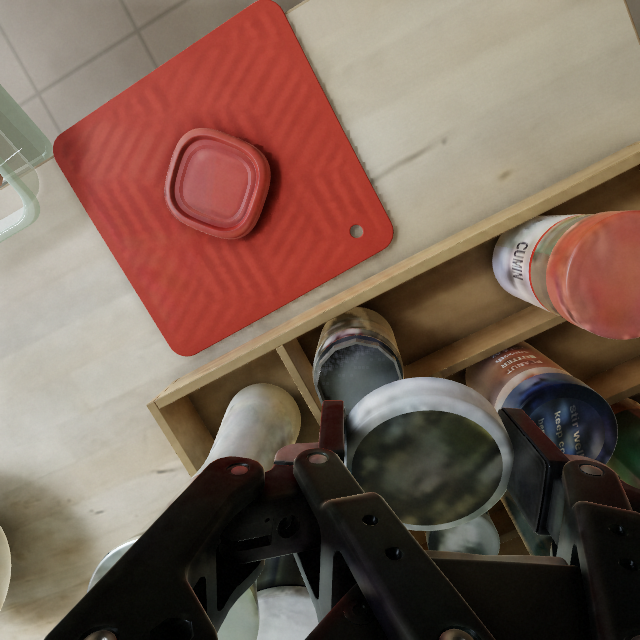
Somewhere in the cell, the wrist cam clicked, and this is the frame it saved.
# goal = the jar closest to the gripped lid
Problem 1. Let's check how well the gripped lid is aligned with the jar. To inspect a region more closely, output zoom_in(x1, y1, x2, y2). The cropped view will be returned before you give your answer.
zoom_in(150, 180, 530, 560)
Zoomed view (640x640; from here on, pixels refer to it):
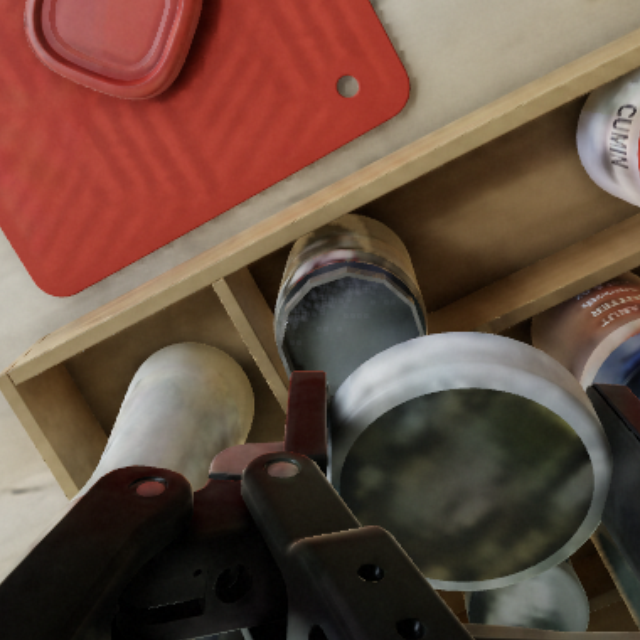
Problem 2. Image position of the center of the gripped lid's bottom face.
[455, 447]
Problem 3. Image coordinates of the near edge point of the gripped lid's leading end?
[440, 330]
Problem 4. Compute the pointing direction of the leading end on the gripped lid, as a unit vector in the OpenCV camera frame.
[0.07, -0.43, 0.90]
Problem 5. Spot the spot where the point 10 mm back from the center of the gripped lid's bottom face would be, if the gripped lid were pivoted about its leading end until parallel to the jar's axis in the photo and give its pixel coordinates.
[463, 472]
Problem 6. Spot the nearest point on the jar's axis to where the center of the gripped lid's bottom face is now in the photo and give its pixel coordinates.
[355, 512]
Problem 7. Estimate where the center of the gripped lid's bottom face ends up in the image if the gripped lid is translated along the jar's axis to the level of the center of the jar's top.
[411, 301]
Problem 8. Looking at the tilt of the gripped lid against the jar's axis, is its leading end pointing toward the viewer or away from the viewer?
toward
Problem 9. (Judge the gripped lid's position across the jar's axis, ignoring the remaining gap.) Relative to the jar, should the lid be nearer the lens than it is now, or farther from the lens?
Farther
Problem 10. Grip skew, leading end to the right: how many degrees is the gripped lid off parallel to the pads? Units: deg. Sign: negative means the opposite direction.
+1
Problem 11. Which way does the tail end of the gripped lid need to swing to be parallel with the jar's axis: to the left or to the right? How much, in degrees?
2° right
